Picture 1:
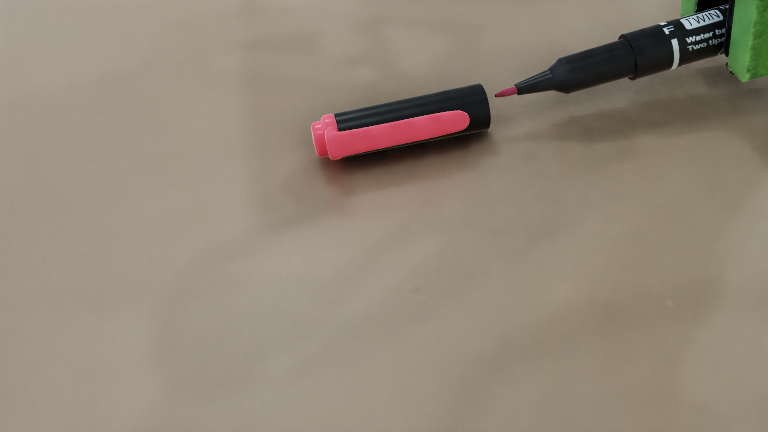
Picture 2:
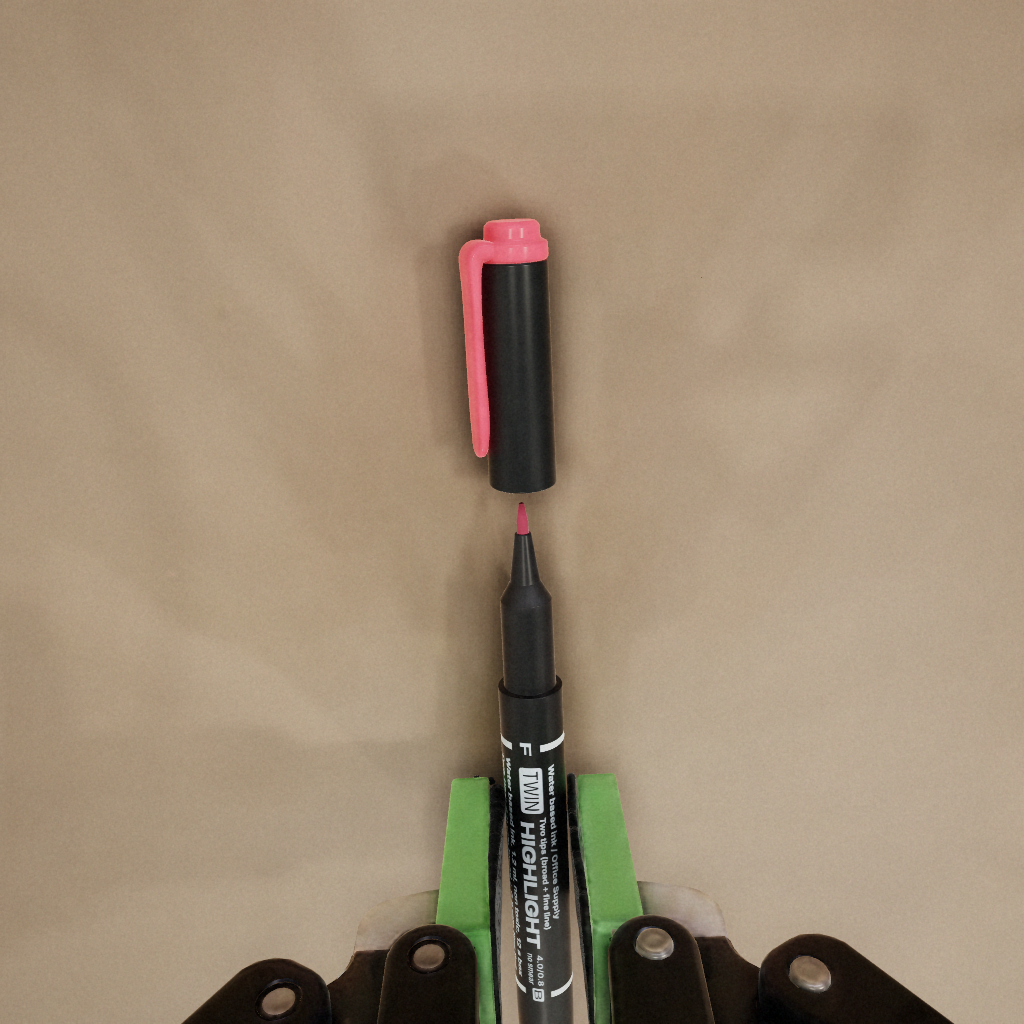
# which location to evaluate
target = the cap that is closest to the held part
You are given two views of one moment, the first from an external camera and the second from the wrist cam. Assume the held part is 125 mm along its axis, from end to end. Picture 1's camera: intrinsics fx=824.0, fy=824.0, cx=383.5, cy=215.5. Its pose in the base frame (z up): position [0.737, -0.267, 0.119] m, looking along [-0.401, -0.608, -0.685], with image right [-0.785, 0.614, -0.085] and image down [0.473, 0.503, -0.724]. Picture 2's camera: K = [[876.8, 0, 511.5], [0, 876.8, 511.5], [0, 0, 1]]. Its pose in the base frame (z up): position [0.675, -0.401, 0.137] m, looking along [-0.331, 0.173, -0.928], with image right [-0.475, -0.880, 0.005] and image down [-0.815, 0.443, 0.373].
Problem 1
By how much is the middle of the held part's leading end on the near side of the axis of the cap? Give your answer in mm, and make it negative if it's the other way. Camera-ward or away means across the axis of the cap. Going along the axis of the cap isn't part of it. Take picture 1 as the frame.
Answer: +2
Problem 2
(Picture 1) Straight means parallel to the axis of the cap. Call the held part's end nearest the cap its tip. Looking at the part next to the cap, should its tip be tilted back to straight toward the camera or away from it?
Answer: Its tip should be tilted back toward the camera.
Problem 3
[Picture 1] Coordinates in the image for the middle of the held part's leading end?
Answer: [494, 96]
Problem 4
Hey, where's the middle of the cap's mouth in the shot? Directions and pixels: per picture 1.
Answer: [483, 106]
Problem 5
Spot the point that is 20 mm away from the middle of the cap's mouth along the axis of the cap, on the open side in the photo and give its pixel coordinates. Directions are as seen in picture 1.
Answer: [566, 89]
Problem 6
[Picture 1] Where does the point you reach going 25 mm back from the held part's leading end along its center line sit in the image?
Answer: [599, 65]
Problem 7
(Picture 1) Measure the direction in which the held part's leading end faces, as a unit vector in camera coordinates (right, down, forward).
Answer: [-0.96, 0.28, -0.03]
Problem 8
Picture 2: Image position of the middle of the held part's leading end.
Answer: [521, 501]
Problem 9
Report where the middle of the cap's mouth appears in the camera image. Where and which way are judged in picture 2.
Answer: [522, 482]
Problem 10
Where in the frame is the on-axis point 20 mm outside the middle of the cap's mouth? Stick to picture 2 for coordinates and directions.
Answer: [528, 593]
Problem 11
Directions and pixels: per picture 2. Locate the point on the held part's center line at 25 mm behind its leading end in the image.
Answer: [528, 647]
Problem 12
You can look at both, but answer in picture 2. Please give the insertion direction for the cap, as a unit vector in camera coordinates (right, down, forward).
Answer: [-0.05, -0.93, -0.37]
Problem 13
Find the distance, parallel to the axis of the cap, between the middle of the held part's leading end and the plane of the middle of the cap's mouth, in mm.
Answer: 2 mm
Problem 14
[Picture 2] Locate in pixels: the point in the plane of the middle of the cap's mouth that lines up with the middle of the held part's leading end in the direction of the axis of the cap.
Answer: [520, 487]
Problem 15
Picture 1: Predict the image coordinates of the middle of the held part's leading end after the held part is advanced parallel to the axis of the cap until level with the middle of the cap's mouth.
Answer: [484, 98]
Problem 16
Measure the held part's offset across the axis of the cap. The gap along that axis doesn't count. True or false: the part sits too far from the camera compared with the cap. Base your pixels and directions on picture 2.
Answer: False
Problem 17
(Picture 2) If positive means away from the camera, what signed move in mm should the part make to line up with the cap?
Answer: +3 mm
